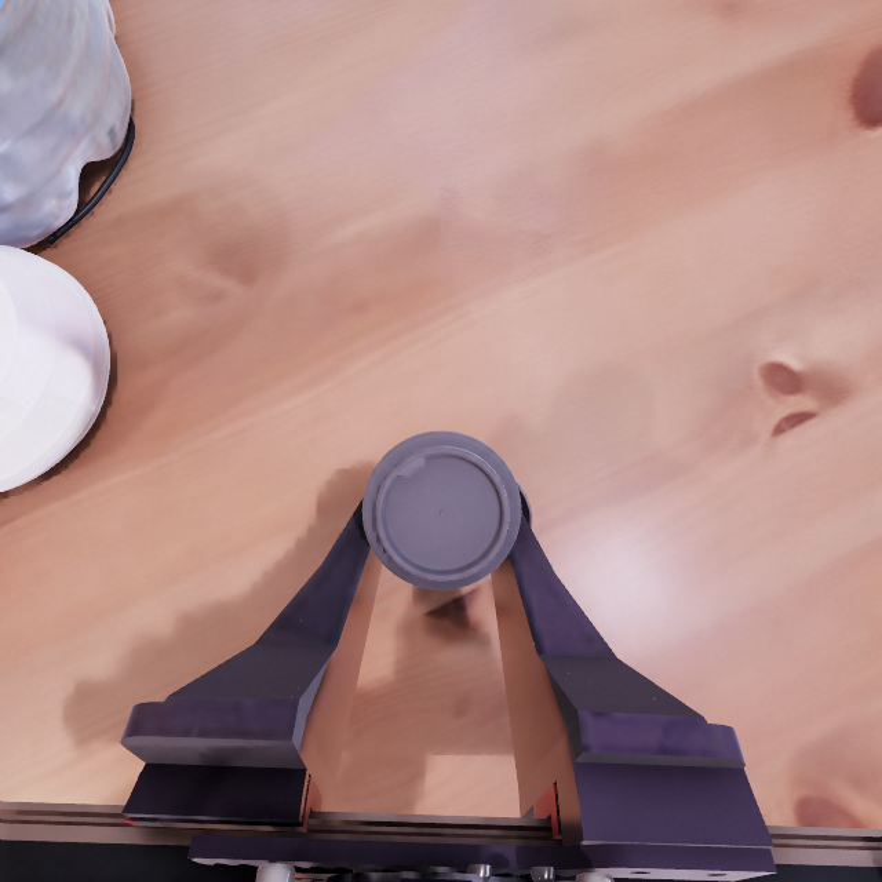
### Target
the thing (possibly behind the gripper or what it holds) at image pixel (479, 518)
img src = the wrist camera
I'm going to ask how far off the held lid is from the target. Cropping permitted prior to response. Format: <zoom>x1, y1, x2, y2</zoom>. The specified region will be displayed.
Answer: <zoom>250, 390, 580, 720</zoom>
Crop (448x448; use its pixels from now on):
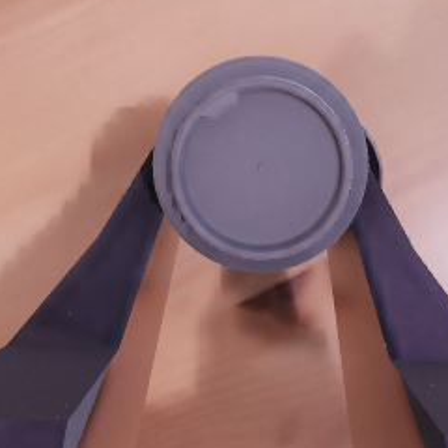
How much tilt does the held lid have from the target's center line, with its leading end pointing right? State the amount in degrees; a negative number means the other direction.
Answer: -1
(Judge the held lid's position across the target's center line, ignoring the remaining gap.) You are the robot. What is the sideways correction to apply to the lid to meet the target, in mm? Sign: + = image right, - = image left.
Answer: +11.2 mm
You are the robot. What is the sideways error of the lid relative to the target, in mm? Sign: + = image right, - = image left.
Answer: -11.2 mm
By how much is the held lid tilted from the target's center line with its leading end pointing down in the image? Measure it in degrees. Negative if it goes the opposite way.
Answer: -13
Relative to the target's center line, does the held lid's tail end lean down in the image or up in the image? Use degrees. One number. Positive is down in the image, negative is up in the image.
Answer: 13
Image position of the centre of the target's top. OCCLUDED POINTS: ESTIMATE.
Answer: (312, 175)
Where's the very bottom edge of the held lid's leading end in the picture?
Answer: (259, 268)
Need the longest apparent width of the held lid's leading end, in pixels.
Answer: 214 px
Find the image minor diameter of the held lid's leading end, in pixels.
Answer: 211 px
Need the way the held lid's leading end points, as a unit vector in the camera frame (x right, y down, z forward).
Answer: [-0.03, -0.03, 1.00]
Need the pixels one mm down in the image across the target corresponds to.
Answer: 4.7
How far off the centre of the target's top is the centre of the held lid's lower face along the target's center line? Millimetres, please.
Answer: Unclear when looking along the axis: roughly 33 to 51 mm. A side view would settle it.
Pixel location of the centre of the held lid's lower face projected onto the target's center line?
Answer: (326, 161)
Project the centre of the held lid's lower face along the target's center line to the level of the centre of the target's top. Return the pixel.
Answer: (259, 175)
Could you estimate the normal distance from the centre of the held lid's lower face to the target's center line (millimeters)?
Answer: 11.2 mm
